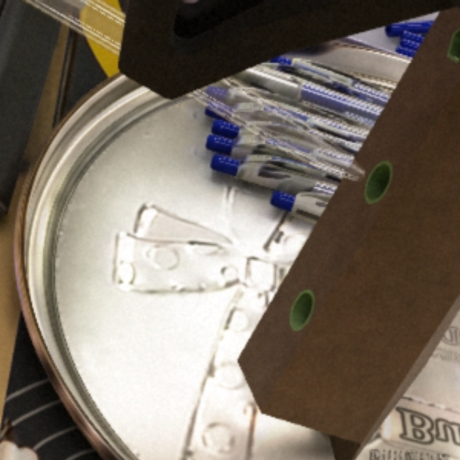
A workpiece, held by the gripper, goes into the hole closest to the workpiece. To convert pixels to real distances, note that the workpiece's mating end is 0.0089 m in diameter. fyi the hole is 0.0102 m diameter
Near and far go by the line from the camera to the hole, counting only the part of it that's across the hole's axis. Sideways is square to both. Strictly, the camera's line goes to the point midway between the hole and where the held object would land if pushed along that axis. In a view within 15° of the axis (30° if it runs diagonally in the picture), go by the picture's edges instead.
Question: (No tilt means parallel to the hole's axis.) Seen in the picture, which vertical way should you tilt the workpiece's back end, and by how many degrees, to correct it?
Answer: Down, 4°

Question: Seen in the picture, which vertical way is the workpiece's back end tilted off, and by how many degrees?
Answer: Up, 4°

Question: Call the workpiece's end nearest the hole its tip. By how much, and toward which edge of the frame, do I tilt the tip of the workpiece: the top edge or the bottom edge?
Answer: 4° toward the top edge

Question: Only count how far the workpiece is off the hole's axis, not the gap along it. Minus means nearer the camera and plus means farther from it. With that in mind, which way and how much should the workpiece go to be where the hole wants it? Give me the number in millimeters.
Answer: +2.4 mm

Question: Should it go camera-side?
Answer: No.
